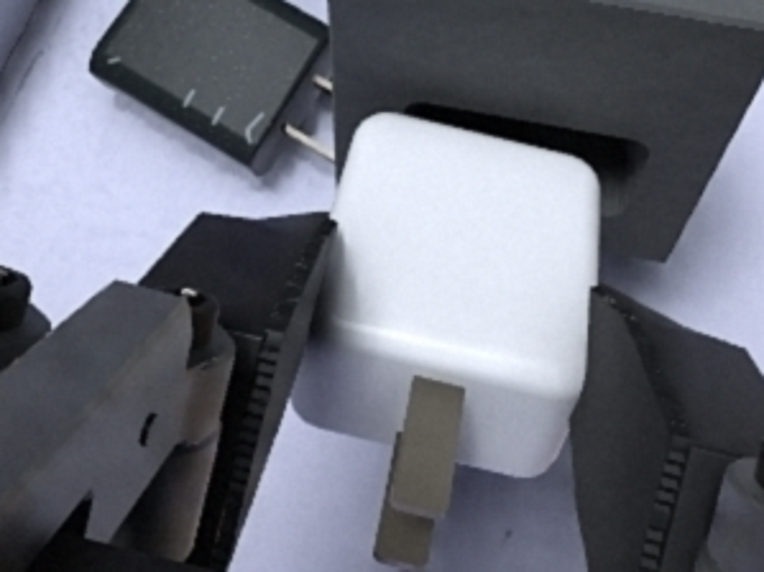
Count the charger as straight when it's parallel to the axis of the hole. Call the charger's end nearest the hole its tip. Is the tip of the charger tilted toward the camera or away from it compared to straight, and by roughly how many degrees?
Away from the camera, 14.6°
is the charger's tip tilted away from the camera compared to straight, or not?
yes
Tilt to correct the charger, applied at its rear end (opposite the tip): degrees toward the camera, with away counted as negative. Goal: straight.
-14.6°
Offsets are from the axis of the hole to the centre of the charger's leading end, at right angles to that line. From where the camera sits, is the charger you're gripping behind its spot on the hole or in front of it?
In front
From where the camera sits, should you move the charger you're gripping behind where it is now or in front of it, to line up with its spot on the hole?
Behind
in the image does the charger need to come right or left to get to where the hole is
right
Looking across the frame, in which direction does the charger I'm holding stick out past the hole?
To the left.
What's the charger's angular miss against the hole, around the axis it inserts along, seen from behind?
5.0 degrees clockwise
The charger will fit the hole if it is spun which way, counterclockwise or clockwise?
counterclockwise
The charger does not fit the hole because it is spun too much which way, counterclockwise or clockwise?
clockwise
